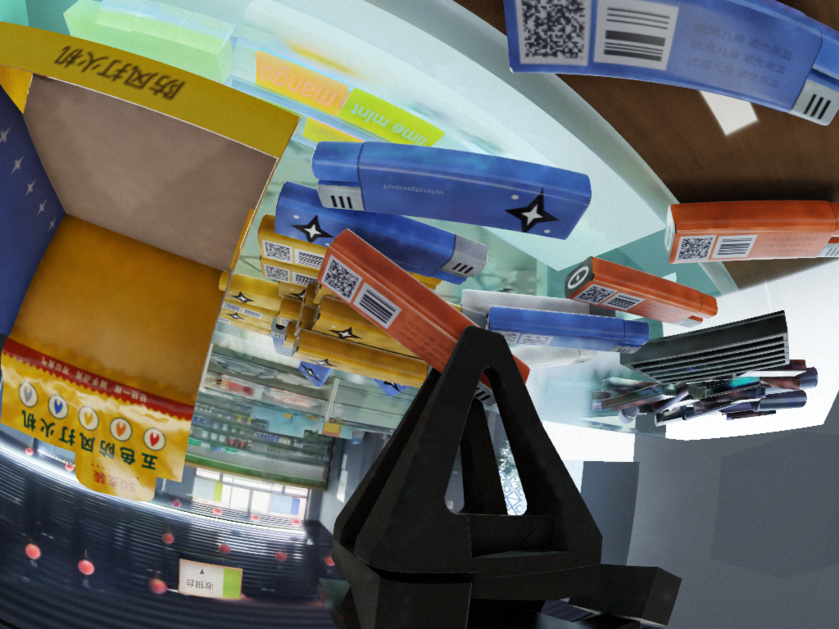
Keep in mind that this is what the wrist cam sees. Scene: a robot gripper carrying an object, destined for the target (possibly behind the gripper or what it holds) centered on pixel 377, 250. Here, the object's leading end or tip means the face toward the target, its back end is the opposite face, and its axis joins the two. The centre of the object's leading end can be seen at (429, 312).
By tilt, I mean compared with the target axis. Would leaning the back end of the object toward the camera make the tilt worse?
Yes
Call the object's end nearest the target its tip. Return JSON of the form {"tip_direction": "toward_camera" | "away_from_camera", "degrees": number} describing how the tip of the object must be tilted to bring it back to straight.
{"tip_direction": "toward_camera", "degrees": 20}
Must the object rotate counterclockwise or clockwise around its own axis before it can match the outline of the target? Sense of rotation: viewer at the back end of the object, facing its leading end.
Clockwise
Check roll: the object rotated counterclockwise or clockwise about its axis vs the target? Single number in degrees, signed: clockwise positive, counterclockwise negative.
-2
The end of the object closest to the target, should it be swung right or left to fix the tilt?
It should be swung left.
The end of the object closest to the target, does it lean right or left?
It leans right.
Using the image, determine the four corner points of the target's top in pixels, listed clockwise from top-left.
(275, 203), (487, 269), (459, 289), (273, 234)
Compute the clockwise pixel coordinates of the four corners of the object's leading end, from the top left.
(348, 225), (534, 365), (497, 386), (333, 264)
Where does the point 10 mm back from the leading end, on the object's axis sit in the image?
(417, 331)
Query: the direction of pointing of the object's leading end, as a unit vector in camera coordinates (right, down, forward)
[0.44, -0.66, 0.61]
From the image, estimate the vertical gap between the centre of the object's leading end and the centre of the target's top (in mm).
21 mm
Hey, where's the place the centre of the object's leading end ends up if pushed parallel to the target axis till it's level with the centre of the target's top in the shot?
(436, 262)
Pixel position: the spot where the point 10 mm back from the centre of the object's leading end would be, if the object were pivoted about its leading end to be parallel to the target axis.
(426, 338)
